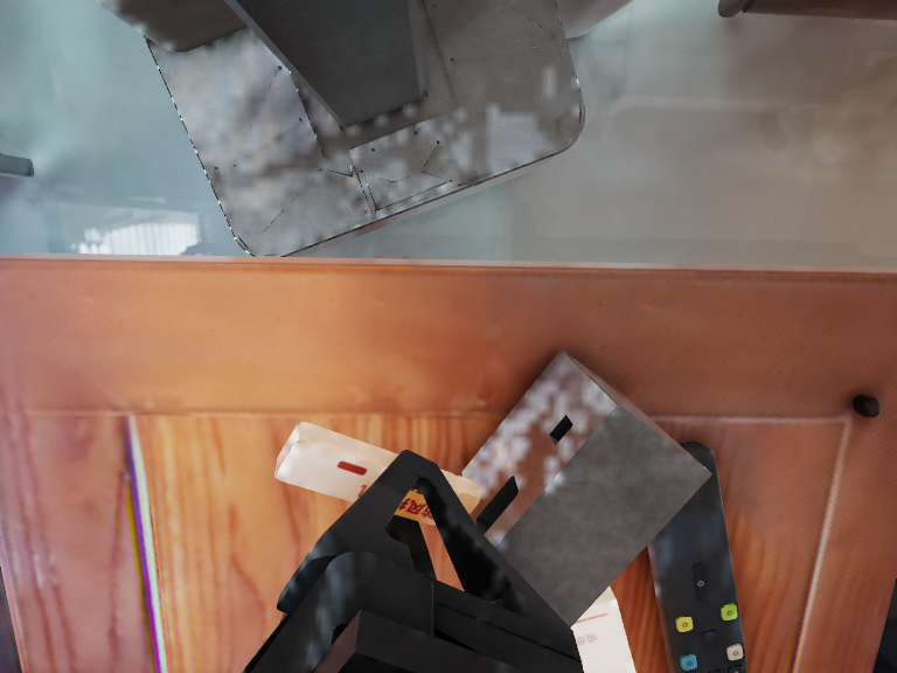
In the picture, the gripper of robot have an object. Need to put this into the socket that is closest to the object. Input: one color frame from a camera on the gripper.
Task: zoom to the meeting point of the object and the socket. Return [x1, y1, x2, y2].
[260, 290, 590, 620]
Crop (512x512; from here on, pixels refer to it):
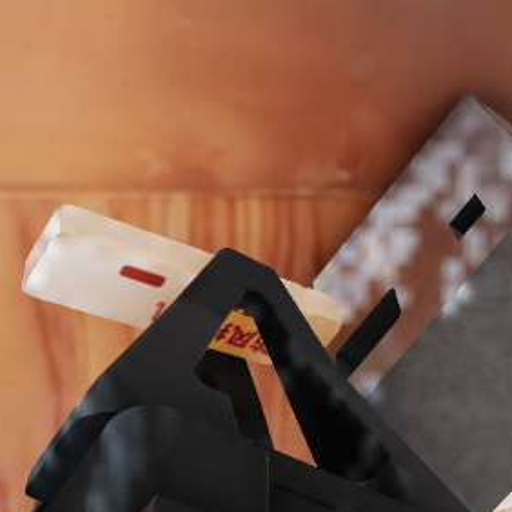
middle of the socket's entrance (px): (366, 336)
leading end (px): (321, 336)
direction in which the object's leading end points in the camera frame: [0.83, 0.40, 0.39]
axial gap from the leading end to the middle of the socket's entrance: 5.6 mm
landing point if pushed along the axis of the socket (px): (339, 348)
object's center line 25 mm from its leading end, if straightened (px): (238, 282)
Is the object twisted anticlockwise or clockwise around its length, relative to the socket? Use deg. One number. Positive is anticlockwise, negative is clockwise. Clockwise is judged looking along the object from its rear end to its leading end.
-9
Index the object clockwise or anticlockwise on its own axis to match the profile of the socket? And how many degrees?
9° anticlockwise
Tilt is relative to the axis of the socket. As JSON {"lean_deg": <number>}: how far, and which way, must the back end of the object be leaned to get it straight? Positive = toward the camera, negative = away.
{"lean_deg": -13}
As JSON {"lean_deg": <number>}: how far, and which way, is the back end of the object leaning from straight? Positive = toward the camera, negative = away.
{"lean_deg": 13}
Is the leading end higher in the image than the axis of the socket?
no
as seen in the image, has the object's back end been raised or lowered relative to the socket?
it's been lowered.
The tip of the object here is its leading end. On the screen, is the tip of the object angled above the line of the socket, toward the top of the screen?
Yes
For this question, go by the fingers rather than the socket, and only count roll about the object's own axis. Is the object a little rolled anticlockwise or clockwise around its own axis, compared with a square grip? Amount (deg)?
0°
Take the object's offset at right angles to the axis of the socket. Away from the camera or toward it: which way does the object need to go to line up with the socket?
toward
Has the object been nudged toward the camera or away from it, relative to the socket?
Away from it
